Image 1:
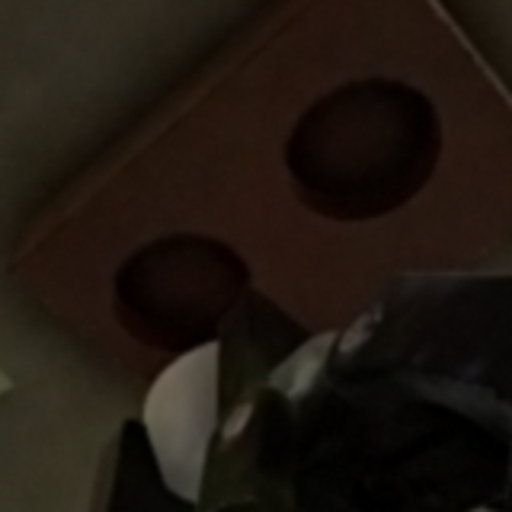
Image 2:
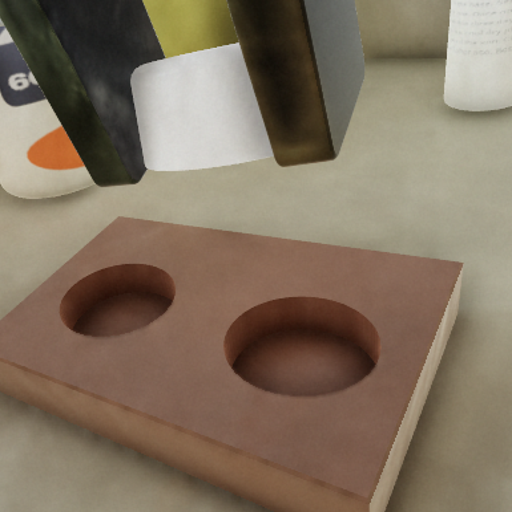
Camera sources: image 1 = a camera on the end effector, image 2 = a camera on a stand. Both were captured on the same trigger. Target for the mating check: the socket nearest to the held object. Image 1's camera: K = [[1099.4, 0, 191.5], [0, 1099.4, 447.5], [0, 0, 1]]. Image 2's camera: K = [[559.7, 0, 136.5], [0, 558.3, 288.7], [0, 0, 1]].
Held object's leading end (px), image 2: [227, 152]
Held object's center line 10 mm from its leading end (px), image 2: [217, 80]
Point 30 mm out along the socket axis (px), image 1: [183, 401]
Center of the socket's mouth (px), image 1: [181, 295]
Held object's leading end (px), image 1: [220, 395]
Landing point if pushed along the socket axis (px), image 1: [212, 267]
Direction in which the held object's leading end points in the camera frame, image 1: [-0.27, -0.72, 0.64]
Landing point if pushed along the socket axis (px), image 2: [254, 332]
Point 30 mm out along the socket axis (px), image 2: [284, 188]
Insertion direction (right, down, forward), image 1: [-0.02, -0.68, 0.73]
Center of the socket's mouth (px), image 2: [298, 341]
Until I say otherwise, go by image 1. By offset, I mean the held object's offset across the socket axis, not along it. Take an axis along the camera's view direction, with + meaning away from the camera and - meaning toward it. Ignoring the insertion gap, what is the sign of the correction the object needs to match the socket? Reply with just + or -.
+
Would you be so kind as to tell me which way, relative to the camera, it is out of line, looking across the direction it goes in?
Toward the camera
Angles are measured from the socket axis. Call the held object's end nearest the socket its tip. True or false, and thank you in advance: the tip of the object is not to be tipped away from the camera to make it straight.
False
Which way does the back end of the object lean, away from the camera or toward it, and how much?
Away from the camera, 6 degrees.
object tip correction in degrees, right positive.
14
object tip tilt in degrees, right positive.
-14
